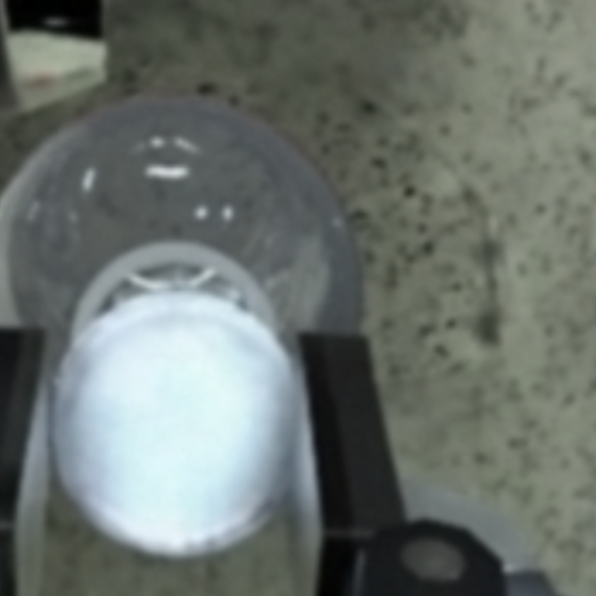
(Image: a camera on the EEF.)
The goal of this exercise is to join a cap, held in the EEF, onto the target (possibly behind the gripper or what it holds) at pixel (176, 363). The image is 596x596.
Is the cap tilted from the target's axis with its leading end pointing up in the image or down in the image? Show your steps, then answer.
Leading end at (176, 417)
10 mm back along its center line: (176, 429)
If it were straight, that would be at (176, 442)
The difference has a component of 12.1 px up in the image
At about 9.14 px/mm, that's 12.1 / 9.14 = 1.3 mm
Its back end leans asin(1.3 / 10) = 7° that way, so its leading end points down in the image
=> down

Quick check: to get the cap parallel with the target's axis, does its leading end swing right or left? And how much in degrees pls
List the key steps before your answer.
Leading end at (176, 417)
10 mm back along its center line: (176, 429)
If it were straight, that would be at (176, 442)
The difference has a component of 0.2 px right
At about 9.51 px/mm, that's 0.2 / 9.51 = 0.0 mm
Its back end leans asin(0.0 / 10) = 0° that way
=> 0°

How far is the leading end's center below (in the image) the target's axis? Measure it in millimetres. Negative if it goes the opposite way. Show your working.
Leading end at (176, 417), target at (176, 363)
Gap along the axis ≈ 25.7 mm
Pushed straight on, it lands at (175, 365)
Its miss has a component of 1.5 px down in the image
Scale that way ≈ 7.45 px/mm
Offset = 1.5 / 7.45 = 0.2 mm
=> 0.2

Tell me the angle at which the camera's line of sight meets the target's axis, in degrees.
13°

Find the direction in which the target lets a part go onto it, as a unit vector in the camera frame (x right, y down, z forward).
[-0.04, -0.32, 0.95]

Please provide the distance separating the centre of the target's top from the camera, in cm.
17.7 cm

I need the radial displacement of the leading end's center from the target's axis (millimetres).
0.3 mm

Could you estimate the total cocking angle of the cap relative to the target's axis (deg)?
8°
